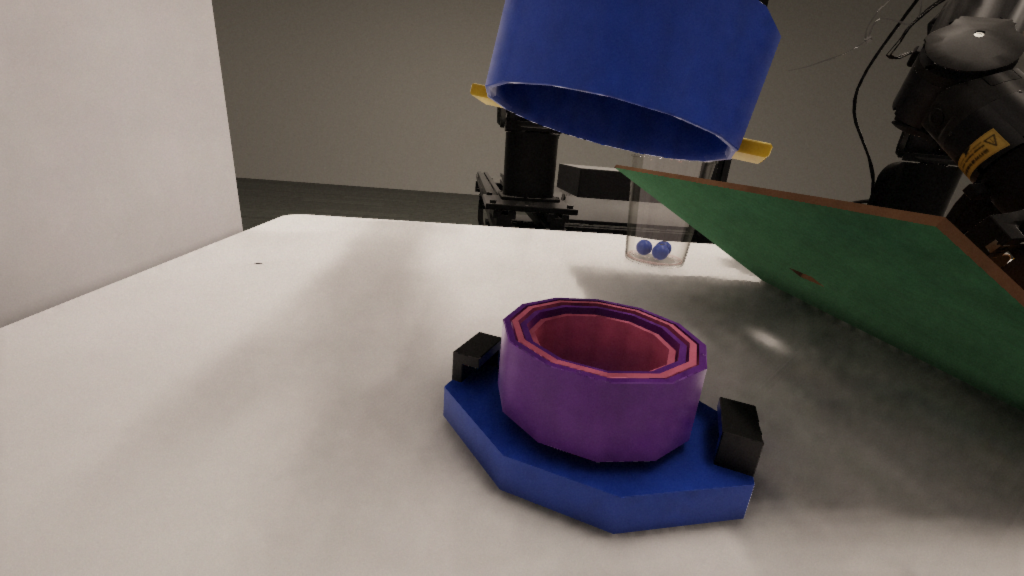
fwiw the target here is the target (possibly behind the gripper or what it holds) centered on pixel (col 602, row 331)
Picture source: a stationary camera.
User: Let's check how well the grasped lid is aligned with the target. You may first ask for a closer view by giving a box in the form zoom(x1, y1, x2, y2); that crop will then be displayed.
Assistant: zoom(310, 0, 880, 570)
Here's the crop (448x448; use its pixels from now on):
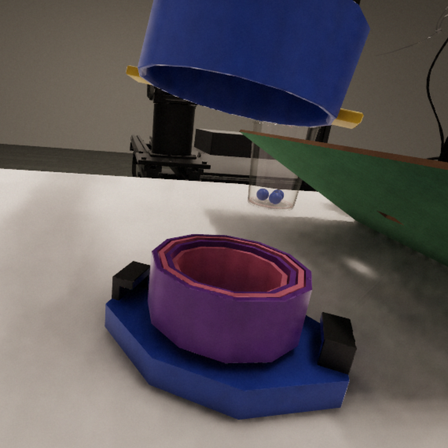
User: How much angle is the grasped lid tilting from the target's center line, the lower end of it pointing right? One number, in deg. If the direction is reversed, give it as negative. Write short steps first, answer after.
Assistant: Lower end at (232, 100)
30 mm back along its center line: (259, 10)
If it were straight, that would be at (245, 5)
The difference has a component of 14.4 px right
At about 3.01 px/mm, that's 14.4 / 3.01 = 4.8 mm
Its tail end leans asin(4.8 / 30) = 9° that way, so its lower end points left
So: -9
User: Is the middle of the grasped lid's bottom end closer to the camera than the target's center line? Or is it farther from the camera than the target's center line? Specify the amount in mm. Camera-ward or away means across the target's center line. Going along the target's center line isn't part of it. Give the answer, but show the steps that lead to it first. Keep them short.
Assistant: Lower end at (232, 100), target at (229, 260)
Gap along the axis ≈ 60.1 mm
Pushed straight on, it lands at (210, 252)
Its miss has a component of 5.0 px farther from the camera
Scale that way ≈ 0.91 px/mm
Offset = 5.0 / 0.91 = 5.5 mm
So: 5.5 mm farther
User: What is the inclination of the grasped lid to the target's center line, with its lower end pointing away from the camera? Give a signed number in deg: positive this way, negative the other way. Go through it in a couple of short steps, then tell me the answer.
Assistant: If it were straight, the grasped lid would be seen about 93° from end-on
It's seen about 100° from end-on
Its tail end leans 100 - 93 = 7° farther from the camera, so its lower end points closer to the camera
So: -7
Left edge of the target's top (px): (153, 247)
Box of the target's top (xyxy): [151, 233, 313, 301]
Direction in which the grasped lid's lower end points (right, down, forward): [-0.26, 0.94, 0.22]
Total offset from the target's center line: 9.8 mm
